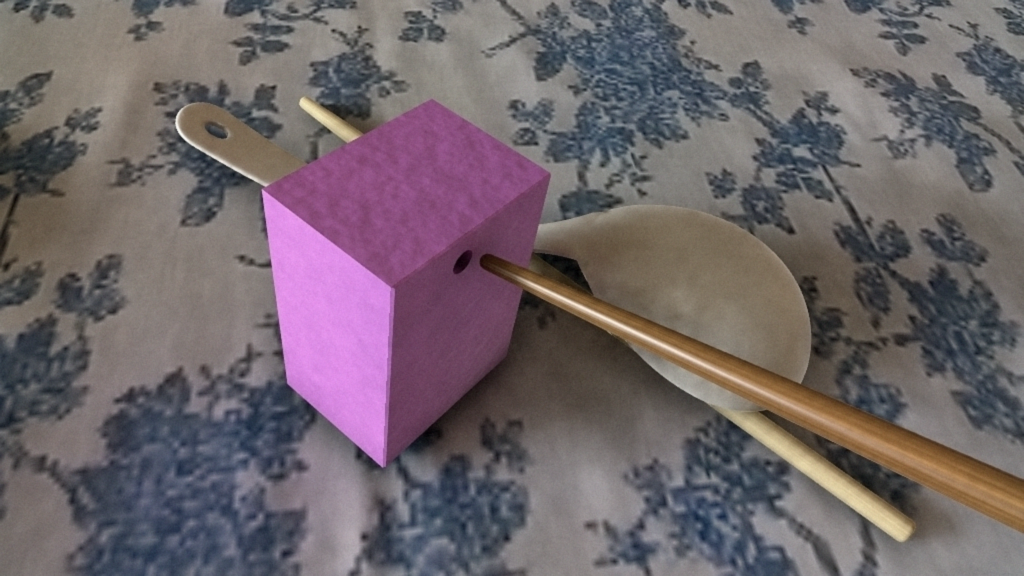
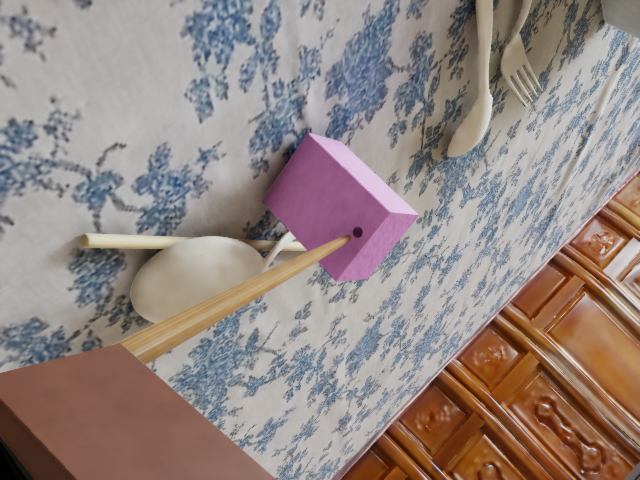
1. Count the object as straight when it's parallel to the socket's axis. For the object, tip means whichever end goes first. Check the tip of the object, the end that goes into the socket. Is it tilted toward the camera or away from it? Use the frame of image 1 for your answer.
Away from it
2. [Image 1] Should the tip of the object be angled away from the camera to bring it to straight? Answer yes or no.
no
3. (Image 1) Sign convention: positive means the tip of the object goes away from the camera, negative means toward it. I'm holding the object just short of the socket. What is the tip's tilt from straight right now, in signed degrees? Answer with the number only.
14
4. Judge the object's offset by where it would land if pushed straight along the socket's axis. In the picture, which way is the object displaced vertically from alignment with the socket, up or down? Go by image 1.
Up
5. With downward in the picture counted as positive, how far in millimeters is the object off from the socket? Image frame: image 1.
-2.5 mm
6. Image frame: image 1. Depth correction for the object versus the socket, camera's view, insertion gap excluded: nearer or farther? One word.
nearer
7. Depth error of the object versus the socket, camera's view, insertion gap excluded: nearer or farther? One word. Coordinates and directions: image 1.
farther
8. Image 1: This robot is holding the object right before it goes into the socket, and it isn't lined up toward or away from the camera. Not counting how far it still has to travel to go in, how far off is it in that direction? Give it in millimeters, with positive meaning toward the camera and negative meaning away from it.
-3.7 mm
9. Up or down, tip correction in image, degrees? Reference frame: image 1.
Up 8°
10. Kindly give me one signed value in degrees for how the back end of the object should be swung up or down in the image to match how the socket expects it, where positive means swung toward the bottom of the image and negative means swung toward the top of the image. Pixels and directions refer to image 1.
+8°
